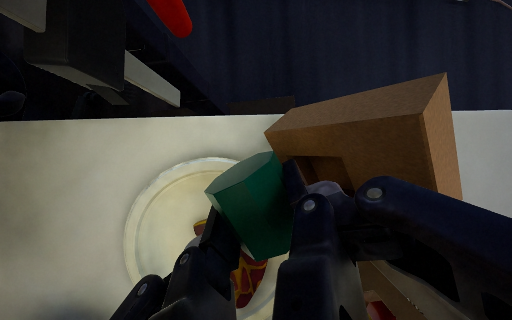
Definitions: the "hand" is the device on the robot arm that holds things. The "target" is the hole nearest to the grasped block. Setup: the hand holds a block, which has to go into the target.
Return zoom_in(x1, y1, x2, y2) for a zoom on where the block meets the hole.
zoom_in(220, 90, 430, 300)
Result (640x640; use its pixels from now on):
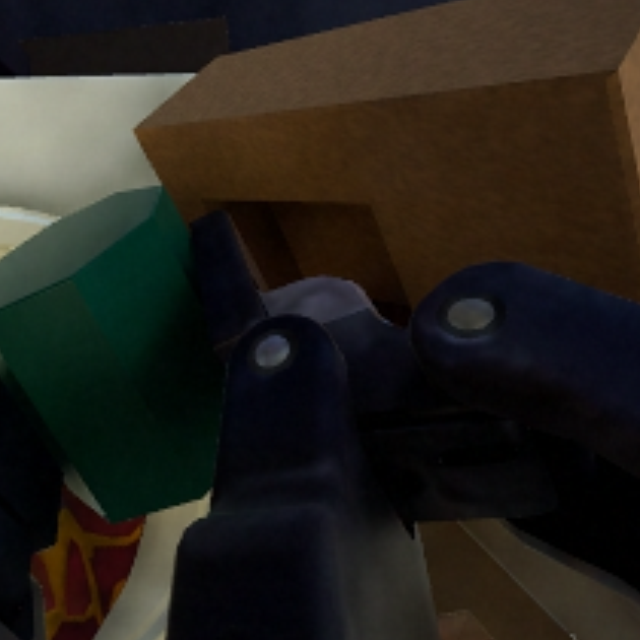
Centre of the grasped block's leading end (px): [189, 279]
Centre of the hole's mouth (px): [312, 282]
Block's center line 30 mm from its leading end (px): [66, 383]
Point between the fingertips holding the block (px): [122, 300]
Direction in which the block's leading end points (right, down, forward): [0.73, -0.53, 0.43]
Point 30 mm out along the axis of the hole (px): [226, 392]
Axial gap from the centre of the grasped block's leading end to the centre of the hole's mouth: 20.1 mm
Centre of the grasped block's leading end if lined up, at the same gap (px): [257, 354]
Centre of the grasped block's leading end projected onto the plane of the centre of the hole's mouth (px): [249, 213]

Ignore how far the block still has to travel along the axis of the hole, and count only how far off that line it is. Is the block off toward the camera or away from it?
toward

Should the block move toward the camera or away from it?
away

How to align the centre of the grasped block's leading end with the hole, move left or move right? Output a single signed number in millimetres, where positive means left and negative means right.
-18.1

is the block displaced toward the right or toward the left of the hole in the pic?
toward the left

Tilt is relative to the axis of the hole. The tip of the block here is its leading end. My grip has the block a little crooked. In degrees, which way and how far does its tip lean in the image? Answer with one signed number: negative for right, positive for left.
-6.4°

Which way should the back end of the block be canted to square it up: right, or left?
It should be canted right.

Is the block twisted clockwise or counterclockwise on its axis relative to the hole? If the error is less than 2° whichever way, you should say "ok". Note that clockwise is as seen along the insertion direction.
Counterclockwise

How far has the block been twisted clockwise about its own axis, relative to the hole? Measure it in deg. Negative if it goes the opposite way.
-7.7

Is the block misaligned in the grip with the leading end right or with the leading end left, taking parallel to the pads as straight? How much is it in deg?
Right, 50.1°

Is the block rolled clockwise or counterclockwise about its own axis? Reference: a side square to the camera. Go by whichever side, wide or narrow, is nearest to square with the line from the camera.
Clockwise
